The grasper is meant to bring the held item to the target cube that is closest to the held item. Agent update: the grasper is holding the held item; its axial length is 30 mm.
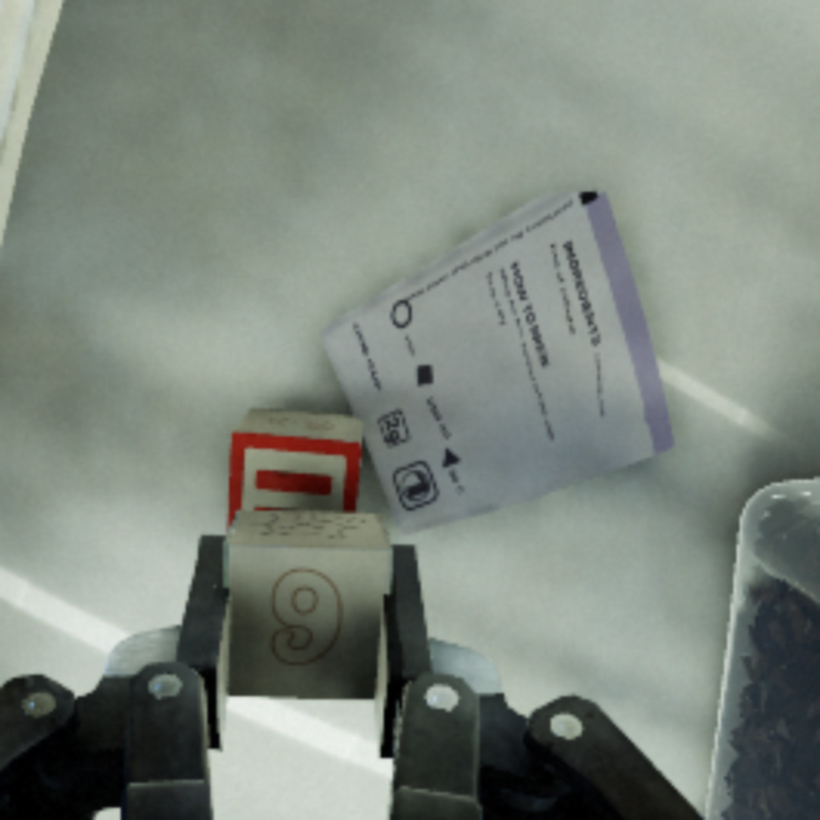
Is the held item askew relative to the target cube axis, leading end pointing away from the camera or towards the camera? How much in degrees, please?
away, 6°
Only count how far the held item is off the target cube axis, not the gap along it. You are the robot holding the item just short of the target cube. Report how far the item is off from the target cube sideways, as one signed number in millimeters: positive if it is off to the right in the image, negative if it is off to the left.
+7 mm
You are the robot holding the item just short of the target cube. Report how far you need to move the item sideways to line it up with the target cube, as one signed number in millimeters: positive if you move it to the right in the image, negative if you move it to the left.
-7 mm
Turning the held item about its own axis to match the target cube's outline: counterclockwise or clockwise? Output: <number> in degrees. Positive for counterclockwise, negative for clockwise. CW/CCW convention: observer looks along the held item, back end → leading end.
-2
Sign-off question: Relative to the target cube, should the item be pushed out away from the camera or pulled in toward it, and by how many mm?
In toward the camera, 12 mm
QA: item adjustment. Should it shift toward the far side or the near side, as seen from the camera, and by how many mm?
Near side, 12 mm
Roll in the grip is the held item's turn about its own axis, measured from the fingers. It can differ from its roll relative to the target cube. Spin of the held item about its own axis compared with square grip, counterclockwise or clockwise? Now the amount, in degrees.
counterclockwise, 1°
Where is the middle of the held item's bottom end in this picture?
(306, 578)
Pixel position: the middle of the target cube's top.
(292, 501)
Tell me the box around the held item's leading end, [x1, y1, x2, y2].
[235, 508, 379, 645]
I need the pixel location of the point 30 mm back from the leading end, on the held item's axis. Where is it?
(306, 625)
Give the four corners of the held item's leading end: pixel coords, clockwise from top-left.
(236, 508), (379, 512), (373, 645), (235, 641)
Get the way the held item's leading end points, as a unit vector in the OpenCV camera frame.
[-0.05, -0.13, 0.99]
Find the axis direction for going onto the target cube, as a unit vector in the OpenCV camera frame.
[0.02, -0.23, 0.97]
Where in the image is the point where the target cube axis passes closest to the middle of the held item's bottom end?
(286, 520)
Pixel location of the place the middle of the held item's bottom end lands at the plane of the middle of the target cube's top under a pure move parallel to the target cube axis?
(310, 556)
